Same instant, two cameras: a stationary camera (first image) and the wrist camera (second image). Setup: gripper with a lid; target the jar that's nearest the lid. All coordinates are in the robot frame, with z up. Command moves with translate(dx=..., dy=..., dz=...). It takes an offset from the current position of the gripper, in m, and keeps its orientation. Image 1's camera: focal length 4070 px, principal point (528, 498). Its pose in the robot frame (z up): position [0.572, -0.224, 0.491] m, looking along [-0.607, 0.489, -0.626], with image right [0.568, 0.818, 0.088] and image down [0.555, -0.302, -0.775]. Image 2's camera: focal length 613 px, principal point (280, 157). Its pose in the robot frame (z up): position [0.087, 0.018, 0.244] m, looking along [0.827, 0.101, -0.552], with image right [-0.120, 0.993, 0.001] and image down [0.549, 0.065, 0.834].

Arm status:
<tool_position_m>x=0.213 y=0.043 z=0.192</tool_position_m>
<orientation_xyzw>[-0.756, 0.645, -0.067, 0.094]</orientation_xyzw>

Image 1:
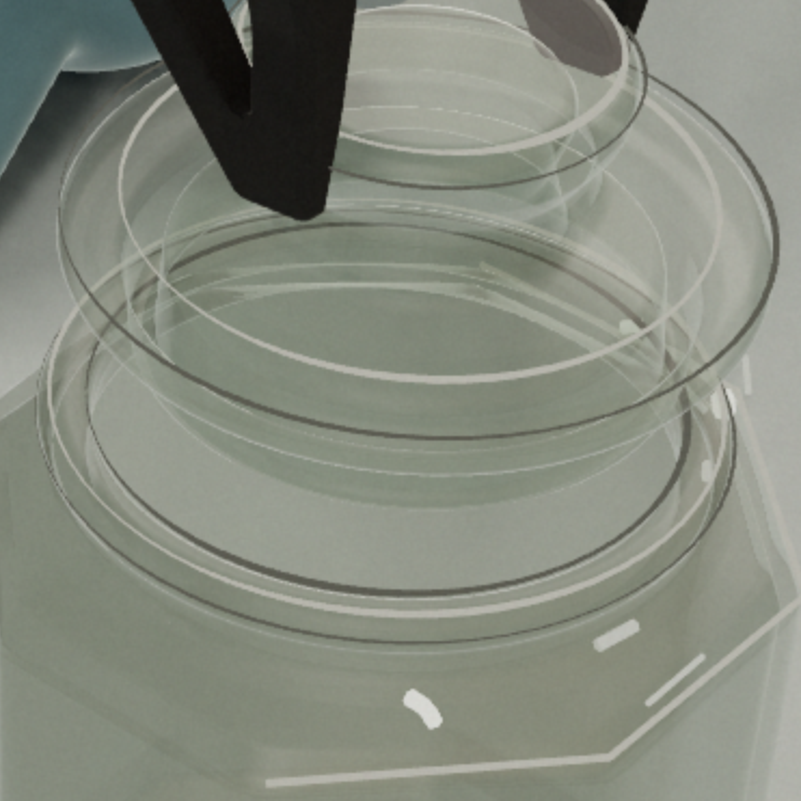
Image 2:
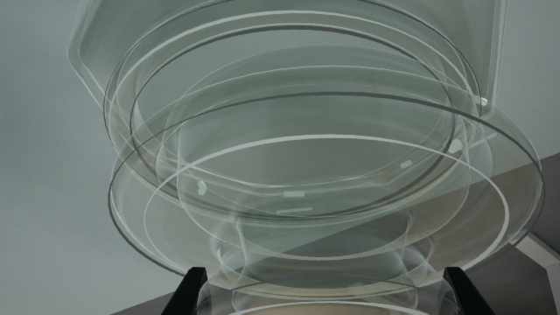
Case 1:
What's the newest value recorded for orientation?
[-0.756, 0.645, -0.067, 0.094]
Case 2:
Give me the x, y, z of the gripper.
x=0.213 y=0.043 z=0.192
